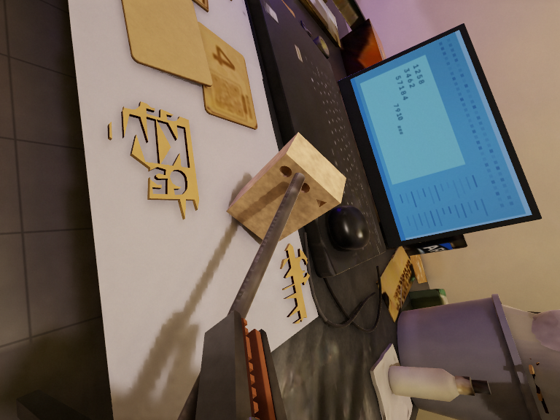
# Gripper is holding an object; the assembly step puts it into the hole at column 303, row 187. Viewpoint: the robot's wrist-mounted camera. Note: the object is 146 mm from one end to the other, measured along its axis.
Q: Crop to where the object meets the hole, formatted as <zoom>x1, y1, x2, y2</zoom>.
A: <zoom>250, 120, 350, 220</zoom>
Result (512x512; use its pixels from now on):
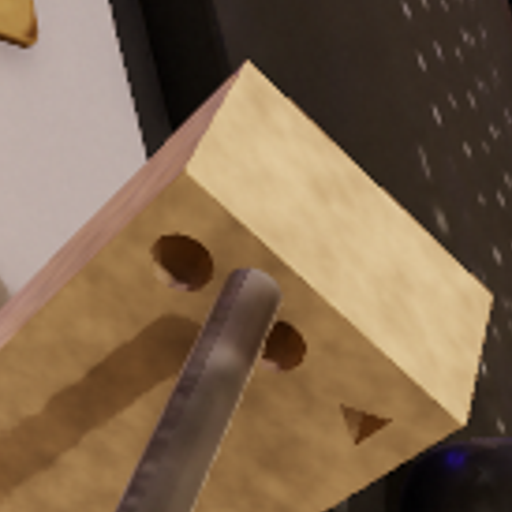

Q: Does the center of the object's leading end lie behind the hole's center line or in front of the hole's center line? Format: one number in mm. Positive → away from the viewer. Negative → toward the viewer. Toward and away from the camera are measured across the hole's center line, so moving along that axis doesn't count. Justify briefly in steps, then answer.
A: Leading end at (253, 291), hole at (273, 345)
Gap along the axis ≈ 4.2 mm
Pushed straight in, it lands at (260, 273)
Its miss has a component of 61.4 px toward the viewer
Scale that way ≈ 6.04 px/mm
Offset = 61.4 / 6.04 = 10.2 mm
Answer: -10.2

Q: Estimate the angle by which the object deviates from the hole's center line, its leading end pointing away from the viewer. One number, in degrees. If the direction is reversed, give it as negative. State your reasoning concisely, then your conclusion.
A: If it were straight, the object would be seen about 37° from end-on
It's seen about 45° from end-on
Its tail end leans 45 - 37 = 8° away from the viewer, so its leading end points toward the viewer
Answer: -8

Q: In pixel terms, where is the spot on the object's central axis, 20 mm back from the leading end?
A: (203, 400)

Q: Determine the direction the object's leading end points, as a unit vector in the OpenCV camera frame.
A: [0.34, -0.73, 0.60]

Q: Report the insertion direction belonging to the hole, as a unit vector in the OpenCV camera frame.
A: [0.30, -0.64, 0.71]

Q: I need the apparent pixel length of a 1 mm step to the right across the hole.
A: 7.4

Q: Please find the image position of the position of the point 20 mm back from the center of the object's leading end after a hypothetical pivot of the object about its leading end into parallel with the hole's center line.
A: (211, 386)

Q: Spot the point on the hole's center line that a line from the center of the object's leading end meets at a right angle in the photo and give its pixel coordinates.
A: (266, 363)
